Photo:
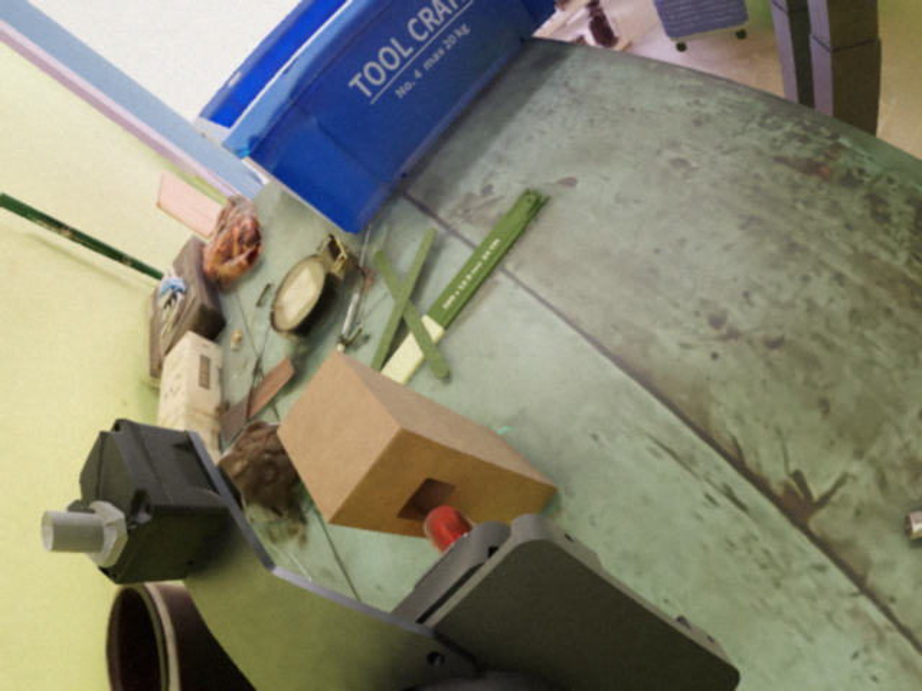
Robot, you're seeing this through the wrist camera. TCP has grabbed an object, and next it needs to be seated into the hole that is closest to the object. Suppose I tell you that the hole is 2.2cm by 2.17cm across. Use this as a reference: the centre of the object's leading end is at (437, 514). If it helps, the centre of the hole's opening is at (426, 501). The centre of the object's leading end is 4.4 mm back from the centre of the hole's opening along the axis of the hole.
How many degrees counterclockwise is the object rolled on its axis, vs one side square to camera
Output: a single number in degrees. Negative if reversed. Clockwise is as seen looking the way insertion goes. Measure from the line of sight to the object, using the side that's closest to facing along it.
10
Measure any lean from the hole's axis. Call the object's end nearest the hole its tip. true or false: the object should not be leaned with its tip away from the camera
false
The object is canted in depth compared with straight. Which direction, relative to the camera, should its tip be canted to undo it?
Away from the camera
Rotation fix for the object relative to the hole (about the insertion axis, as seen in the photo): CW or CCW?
CCW
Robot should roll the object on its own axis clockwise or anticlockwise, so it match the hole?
anticlockwise
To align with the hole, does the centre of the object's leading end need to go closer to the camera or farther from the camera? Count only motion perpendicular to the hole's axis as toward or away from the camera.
closer
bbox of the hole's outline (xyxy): [394, 477, 457, 522]
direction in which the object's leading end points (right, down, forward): [-0.63, -0.55, 0.55]
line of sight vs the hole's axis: 59°
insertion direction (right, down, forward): [-0.58, -0.47, 0.66]
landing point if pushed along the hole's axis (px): (431, 507)
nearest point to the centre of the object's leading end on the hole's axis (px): (432, 508)
